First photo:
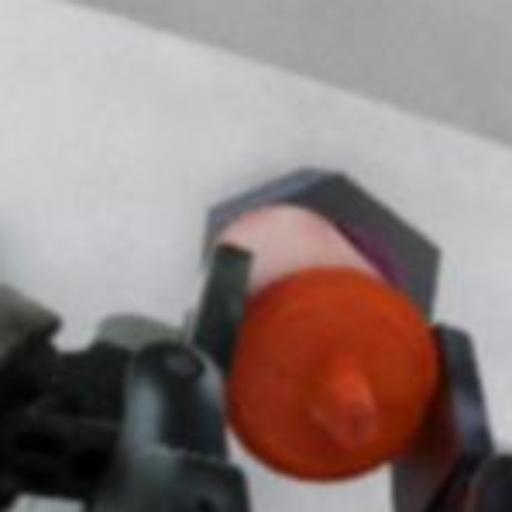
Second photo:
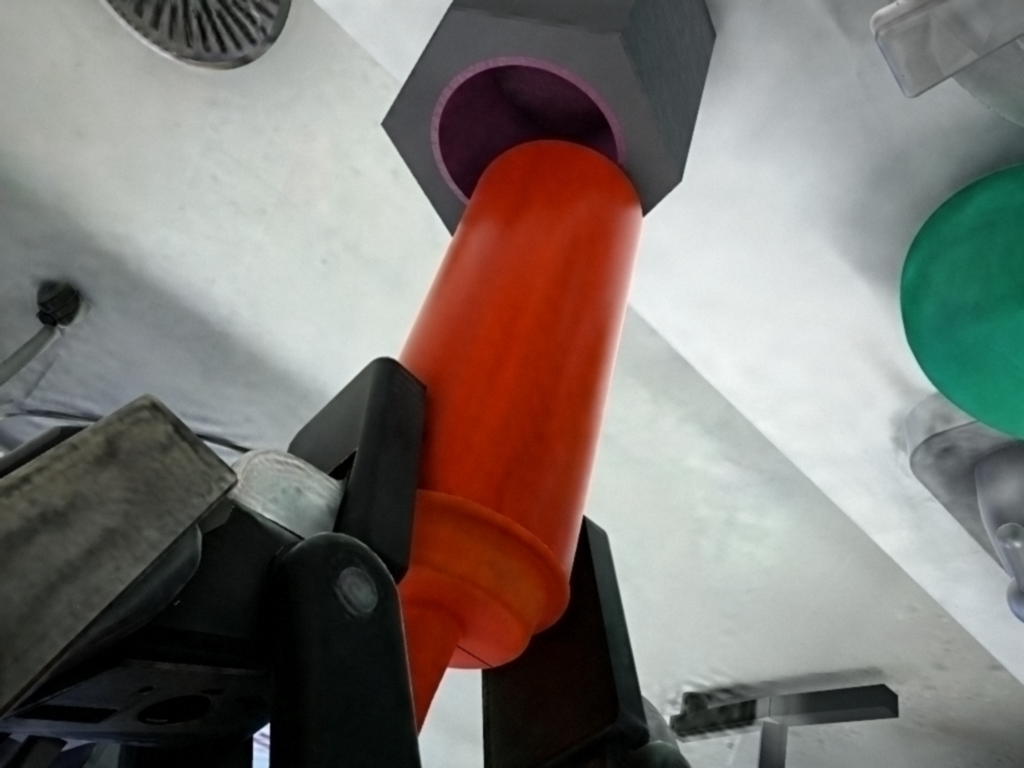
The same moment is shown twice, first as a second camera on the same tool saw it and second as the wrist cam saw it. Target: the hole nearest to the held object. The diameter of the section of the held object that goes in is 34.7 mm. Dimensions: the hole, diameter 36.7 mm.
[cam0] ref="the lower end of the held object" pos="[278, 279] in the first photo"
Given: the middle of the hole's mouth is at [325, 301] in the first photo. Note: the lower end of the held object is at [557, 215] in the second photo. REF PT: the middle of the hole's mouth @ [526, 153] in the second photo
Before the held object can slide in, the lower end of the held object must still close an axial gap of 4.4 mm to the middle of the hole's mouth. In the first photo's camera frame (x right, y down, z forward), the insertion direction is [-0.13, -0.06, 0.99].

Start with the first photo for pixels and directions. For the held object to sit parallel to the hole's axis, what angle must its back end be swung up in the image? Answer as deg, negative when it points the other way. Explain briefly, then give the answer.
Leading end at [278, 279]
50 mm back along its center line: [303, 328]
If it were straight, that would be at [309, 311]
The difference has a component of 16.2 px down in the image
At about 5.29 px/mm, that's 16.2 / 5.29 = 3.1 mm
Its back end leans asin(3.1 / 50) = 4° that way, so its leading end points up in the image
=> 4

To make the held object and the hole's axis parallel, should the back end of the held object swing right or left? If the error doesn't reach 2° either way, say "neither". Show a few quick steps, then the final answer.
Leading end at [278, 279]
50 mm back along its center line: [303, 328]
If it were straight, that would be at [309, 311]
The difference has a component of 5.8 px left
At about 5.32 px/mm, that's 5.8 / 5.32 = 1.1 mm
Its back end leans asin(1.1 / 50) = 1° that way, so its leading end points right
=> neither

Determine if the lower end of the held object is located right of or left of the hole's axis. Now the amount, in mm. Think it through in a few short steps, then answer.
Leading end at [278, 279], hole at [325, 301]
Gap along the axis ≈ 4.4 mm
Pushed straight in, it lands at [276, 276]
Its miss has a component of 48.3 px left
Scale that way ≈ 4.19 px/mm
Offset = 48.3 / 4.19 = 11.5 mm
=> Left, 11.5 mm

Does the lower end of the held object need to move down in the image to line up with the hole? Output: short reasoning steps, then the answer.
Leading end at [278, 279], hole at [325, 301]
Gap along the axis ≈ 4.4 mm
Pushed straight in, it lands at [276, 276]
Its miss has a component of 25.8 px up in the image
Scale that way ≈ 4.19 px/mm
Offset = 25.8 / 4.19 = 6.2 mm
=> Yes

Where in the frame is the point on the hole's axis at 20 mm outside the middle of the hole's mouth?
[339, 314]

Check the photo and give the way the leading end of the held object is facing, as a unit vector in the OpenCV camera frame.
[-0.11, -0.12, 0.99]

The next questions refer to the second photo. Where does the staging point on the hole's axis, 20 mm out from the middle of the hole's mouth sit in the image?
[498, 213]

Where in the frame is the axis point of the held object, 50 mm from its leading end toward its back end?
[500, 390]

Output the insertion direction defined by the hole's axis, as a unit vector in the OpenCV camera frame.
[0.27, -0.73, 0.63]

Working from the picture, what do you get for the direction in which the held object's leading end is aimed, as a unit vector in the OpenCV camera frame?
[0.22, -0.70, 0.68]

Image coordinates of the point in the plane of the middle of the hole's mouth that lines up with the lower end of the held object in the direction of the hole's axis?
[562, 203]

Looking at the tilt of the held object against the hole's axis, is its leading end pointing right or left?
Left

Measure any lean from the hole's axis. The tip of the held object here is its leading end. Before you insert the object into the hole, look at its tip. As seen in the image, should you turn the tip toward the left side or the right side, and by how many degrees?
The right side, 2 degrees

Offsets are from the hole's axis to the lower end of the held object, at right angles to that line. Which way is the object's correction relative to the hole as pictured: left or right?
Left

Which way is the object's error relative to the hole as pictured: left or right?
Right

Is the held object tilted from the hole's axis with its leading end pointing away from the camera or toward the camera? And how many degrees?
Away, 3°

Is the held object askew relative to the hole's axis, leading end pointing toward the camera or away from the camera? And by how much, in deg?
Away, 3°
